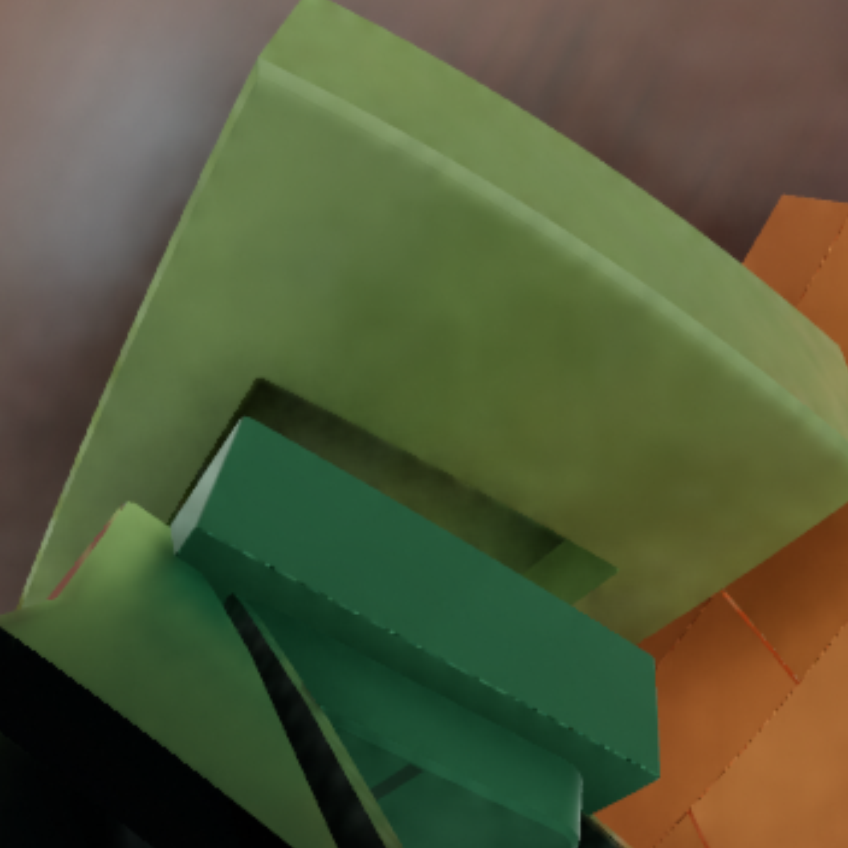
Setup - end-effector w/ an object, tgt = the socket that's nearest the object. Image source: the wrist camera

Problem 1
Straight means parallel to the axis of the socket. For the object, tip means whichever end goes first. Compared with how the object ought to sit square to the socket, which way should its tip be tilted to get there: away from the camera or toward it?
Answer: Toward it
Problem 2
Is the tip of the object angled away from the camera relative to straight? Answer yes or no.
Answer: yes
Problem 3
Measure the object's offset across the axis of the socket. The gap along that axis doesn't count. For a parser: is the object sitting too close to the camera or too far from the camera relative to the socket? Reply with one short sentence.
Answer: It is too close to the camera.
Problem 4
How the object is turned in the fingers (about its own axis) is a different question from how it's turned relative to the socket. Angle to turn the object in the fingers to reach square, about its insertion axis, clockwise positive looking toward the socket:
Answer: +9.2°
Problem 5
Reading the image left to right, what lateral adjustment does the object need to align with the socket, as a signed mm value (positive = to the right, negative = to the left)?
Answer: -0.6 mm
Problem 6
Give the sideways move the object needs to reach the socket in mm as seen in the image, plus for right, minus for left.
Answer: -0.6 mm
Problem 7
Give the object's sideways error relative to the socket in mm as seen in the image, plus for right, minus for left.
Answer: +0.6 mm
